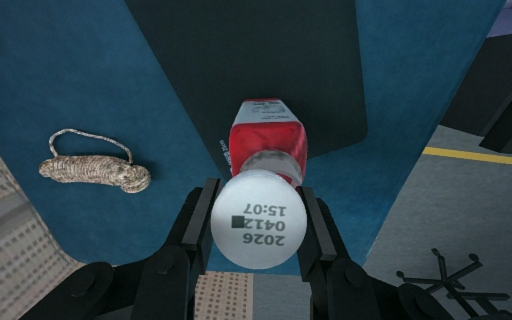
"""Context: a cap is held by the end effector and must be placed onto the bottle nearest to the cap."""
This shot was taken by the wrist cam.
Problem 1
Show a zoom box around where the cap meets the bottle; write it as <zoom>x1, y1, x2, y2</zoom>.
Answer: <zoom>200, 130, 340, 270</zoom>
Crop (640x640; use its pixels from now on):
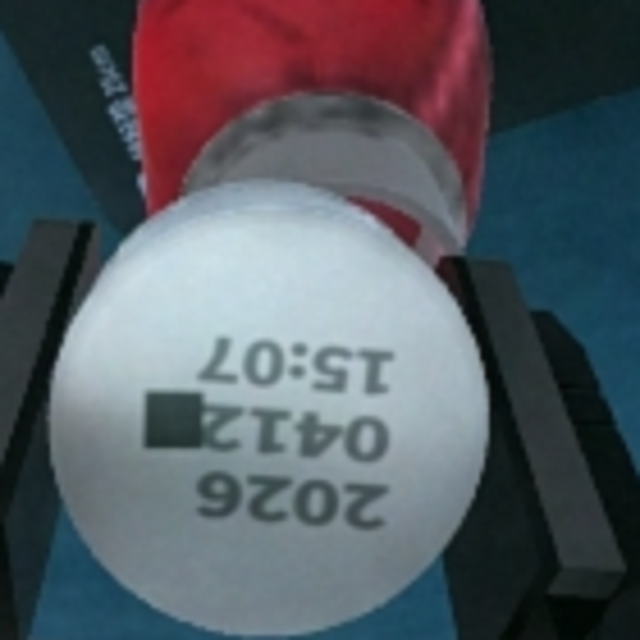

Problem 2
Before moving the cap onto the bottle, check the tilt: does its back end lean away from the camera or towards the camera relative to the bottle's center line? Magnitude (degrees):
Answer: towards, 24.3°

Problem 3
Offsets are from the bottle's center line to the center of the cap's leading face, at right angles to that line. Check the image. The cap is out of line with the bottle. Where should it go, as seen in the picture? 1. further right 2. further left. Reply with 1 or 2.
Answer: 1

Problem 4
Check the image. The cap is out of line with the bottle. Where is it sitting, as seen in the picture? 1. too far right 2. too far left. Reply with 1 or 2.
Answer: 2

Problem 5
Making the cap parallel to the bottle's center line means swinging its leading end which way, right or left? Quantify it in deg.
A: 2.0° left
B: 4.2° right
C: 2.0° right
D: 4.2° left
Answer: B

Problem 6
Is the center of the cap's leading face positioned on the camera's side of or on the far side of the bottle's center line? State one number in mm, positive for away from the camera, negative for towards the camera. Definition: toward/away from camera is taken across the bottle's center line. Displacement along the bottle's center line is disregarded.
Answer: -1
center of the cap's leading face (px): (262, 364)
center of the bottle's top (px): (332, 303)
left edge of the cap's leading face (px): (76, 378)
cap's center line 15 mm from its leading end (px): (270, 418)
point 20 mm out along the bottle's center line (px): (348, 432)
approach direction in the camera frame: [0.01, -0.45, 0.89]
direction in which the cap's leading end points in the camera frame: [-0.04, -0.04, 1.00]
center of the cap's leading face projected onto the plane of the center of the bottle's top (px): (262, 300)
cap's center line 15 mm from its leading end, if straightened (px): (262, 479)
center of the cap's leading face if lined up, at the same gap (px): (339, 366)
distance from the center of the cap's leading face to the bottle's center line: 8 mm
